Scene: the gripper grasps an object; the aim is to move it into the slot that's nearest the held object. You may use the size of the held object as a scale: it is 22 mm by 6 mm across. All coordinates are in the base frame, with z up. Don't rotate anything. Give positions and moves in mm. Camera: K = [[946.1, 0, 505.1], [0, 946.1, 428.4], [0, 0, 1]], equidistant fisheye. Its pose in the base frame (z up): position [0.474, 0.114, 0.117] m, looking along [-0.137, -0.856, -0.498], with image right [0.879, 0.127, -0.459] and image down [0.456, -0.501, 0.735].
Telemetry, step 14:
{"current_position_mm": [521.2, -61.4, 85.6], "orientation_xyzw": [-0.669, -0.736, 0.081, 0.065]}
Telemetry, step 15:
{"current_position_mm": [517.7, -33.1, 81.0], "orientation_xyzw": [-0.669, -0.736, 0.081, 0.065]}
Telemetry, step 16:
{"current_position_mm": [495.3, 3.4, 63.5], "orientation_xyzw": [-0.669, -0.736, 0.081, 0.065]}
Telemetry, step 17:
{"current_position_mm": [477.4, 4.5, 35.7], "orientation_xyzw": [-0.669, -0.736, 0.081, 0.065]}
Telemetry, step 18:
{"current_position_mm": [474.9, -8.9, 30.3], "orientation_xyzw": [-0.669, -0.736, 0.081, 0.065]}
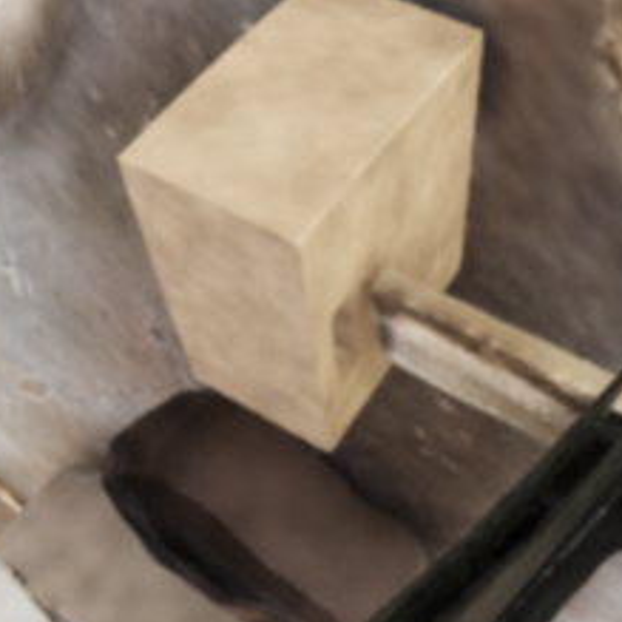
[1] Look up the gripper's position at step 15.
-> [517.7, -33.1, 81.0]
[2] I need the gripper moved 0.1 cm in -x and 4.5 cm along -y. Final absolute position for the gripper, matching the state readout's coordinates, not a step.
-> [473.9, -53.9, 30.3]
